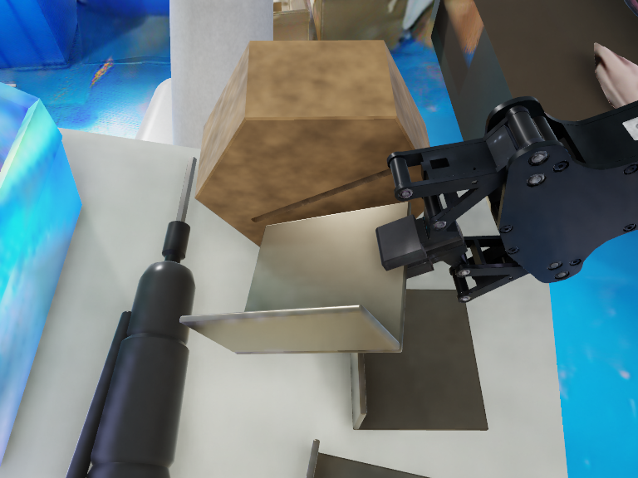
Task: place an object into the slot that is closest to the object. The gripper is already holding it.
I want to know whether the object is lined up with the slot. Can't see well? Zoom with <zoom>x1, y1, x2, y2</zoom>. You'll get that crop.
<zoom>170, 120, 460, 410</zoom>
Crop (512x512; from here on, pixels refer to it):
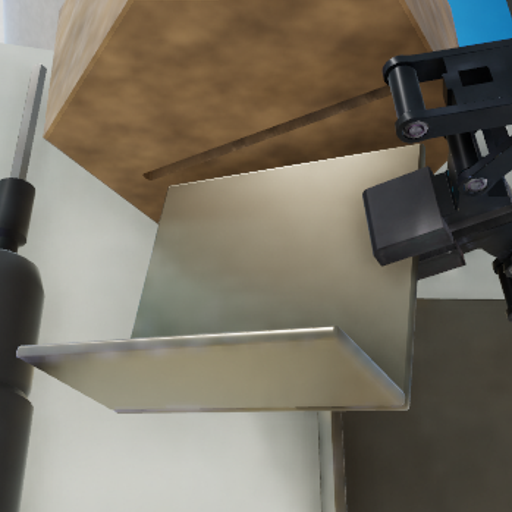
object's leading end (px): (287, 167)
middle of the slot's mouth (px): (262, 135)
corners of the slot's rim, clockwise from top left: (141, 174), (392, 83), (398, 92), (149, 181)
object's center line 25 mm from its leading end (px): (274, 245)
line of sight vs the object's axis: 57°
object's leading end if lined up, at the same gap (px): (263, 167)
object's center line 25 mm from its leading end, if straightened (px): (291, 245)
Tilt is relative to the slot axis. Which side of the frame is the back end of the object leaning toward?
Left
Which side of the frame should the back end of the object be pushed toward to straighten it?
Right
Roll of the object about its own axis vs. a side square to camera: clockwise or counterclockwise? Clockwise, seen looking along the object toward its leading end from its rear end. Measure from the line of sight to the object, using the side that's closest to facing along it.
counterclockwise
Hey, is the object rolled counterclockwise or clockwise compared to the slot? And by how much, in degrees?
1° clockwise
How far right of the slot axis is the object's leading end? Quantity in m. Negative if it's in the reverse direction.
0.007
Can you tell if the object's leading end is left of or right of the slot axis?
right
